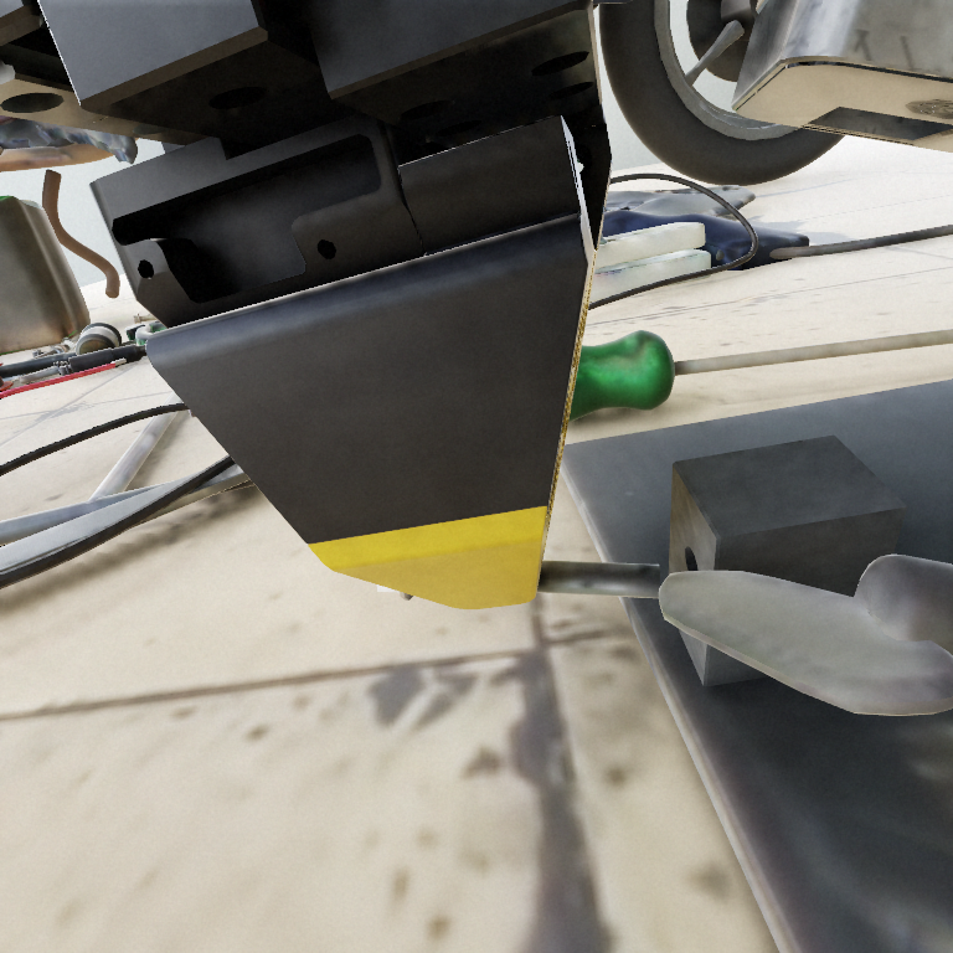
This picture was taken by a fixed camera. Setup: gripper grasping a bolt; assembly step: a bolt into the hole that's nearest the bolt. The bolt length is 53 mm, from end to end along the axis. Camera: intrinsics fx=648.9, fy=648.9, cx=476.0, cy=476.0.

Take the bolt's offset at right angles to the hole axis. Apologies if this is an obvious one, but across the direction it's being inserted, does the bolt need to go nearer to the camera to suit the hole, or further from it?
nearer

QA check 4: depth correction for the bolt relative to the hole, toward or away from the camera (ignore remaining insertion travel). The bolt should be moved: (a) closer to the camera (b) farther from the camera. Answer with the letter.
a

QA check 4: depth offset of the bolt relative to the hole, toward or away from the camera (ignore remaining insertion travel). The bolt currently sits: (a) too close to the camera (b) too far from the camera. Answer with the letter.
b

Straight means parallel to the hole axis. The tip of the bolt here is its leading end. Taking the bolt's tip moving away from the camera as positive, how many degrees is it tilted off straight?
-9°

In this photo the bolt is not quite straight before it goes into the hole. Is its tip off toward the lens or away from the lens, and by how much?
Toward the lens, 9°

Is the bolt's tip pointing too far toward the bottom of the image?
Yes

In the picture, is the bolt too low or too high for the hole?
It's too low in the picture.

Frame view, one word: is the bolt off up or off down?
down
